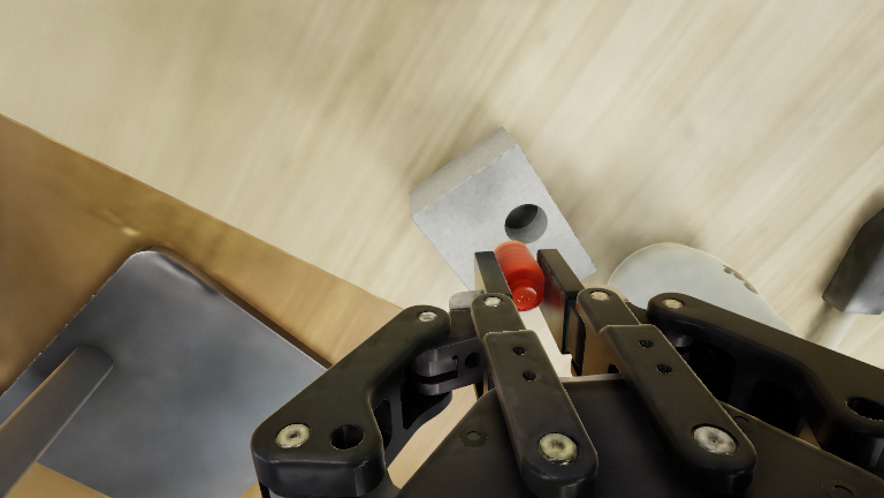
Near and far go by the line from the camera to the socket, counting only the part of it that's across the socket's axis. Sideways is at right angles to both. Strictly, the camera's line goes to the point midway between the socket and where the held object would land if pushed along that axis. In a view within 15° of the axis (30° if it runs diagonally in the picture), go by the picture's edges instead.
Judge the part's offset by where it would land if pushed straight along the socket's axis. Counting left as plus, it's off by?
12 mm
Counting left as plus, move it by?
-12 mm
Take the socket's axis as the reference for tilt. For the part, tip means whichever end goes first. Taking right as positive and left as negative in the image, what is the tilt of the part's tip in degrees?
3°
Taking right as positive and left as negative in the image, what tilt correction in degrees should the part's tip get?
-3°
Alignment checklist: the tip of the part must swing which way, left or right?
left
